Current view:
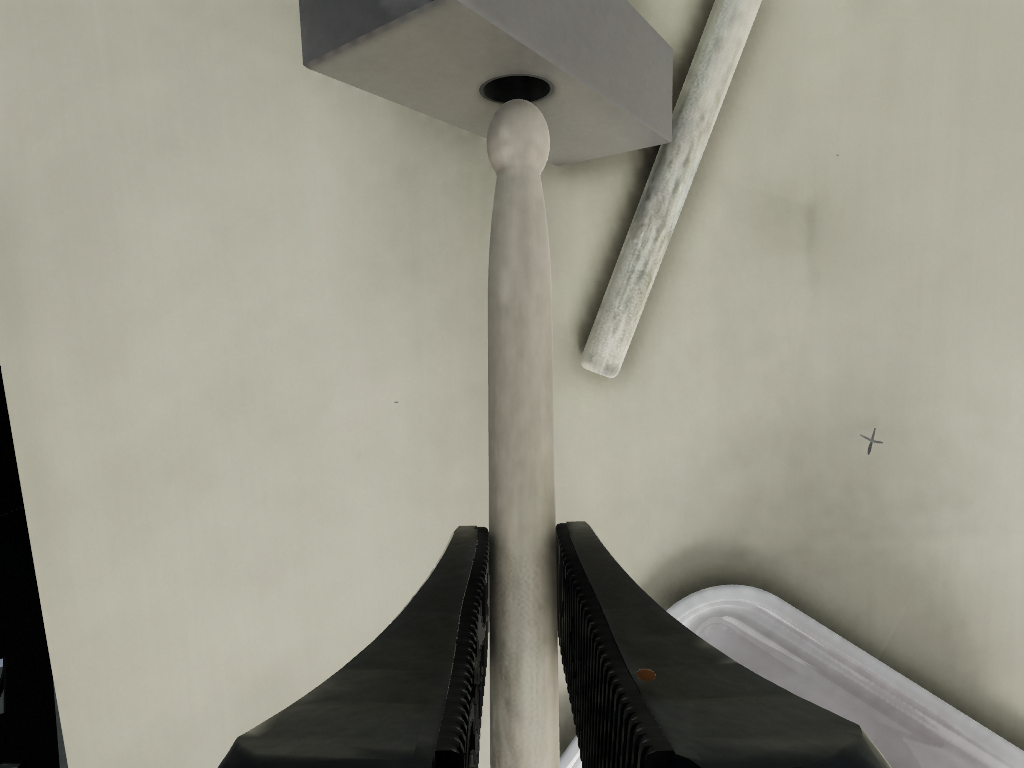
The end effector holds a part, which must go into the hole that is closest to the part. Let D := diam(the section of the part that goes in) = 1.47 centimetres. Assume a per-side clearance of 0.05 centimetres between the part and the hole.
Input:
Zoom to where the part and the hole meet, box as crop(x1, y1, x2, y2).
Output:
crop(370, 60, 680, 370)
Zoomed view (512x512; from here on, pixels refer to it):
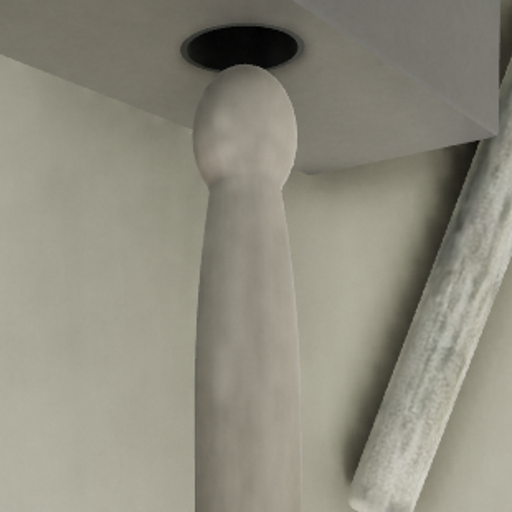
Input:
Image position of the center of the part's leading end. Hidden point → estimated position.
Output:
[243, 71]
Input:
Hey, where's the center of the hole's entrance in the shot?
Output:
[242, 50]
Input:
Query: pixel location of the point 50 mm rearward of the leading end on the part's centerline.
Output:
[247, 420]
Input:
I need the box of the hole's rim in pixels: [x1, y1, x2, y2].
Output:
[186, 25, 297, 71]
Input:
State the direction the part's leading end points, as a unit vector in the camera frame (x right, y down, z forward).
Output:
[-0.01, -1.00, 0.09]
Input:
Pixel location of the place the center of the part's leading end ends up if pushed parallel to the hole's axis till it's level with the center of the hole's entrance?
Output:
[243, 51]
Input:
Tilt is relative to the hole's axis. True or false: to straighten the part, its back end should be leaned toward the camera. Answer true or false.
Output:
false
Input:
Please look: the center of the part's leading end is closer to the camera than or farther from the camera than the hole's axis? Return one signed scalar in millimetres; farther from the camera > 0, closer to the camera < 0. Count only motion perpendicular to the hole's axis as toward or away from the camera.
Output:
0.4
